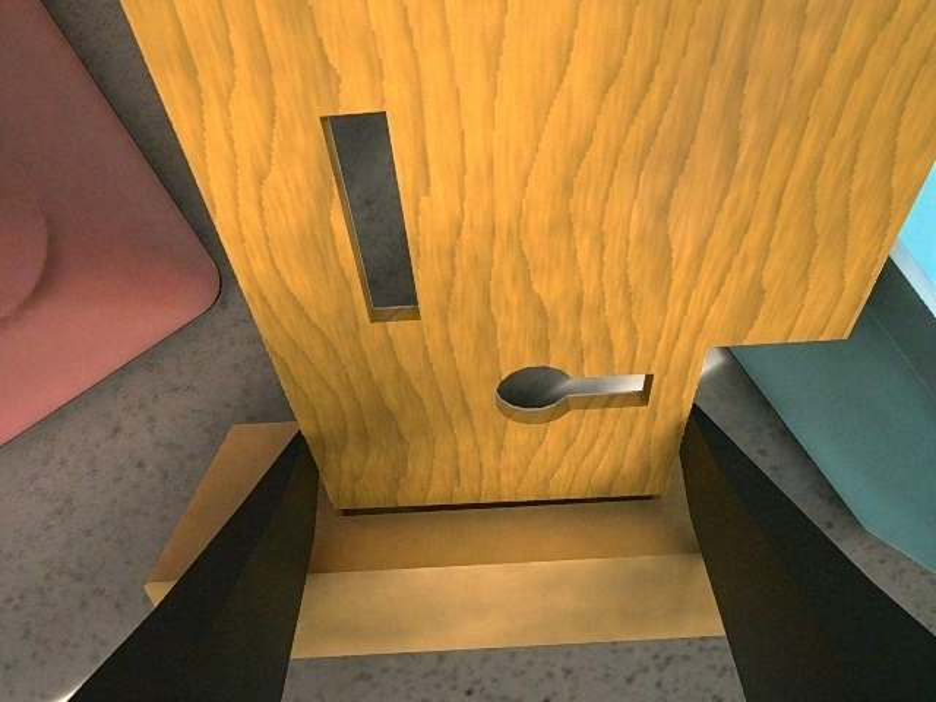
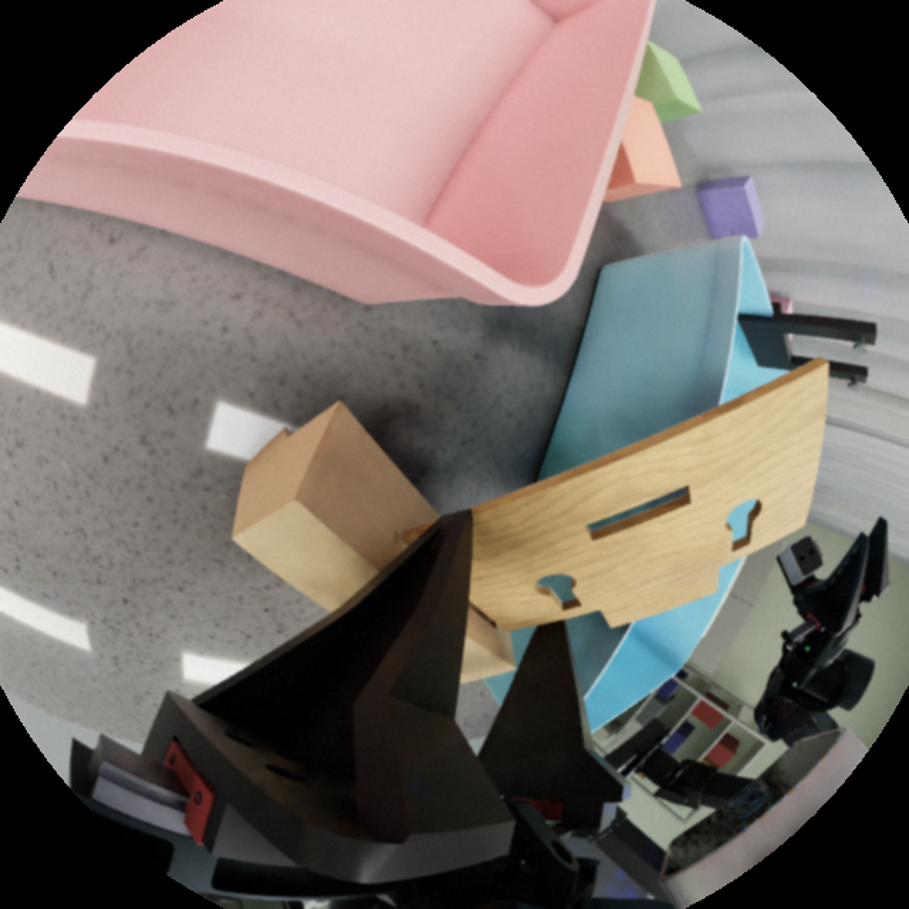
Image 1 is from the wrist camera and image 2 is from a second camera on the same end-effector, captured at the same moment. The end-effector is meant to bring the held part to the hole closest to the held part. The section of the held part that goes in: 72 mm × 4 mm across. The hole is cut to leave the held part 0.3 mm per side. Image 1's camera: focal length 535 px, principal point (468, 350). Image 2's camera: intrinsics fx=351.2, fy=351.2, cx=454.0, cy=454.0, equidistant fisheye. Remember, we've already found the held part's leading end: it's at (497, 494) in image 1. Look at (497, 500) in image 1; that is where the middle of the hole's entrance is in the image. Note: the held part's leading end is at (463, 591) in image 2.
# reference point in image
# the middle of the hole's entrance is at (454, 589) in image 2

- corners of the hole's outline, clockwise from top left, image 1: (339, 500), (655, 483), (662, 499), (335, 516)
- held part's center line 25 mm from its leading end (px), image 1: (492, 417)
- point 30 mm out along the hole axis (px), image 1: (495, 391)
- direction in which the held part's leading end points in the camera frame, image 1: [0.08, 0.76, 0.65]
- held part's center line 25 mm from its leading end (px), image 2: (527, 575)
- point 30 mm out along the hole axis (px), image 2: (528, 560)
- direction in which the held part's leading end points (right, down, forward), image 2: [-0.84, 0.37, 0.40]
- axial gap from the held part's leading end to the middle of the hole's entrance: 3.9 mm
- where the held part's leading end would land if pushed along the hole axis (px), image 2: (454, 594)
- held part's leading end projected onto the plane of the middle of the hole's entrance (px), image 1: (498, 507)
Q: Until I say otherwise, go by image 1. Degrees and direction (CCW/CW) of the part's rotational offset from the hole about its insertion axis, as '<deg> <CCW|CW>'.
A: 2 CW
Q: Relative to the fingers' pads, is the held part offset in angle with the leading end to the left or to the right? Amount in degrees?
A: 0 degrees
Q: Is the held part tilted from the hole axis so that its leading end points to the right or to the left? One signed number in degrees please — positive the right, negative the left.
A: +1
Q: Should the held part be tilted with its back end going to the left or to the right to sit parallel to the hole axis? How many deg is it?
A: 1 degree right
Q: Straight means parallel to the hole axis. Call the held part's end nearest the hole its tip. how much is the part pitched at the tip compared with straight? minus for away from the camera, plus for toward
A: -10°
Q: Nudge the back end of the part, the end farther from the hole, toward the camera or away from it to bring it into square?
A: Away from it
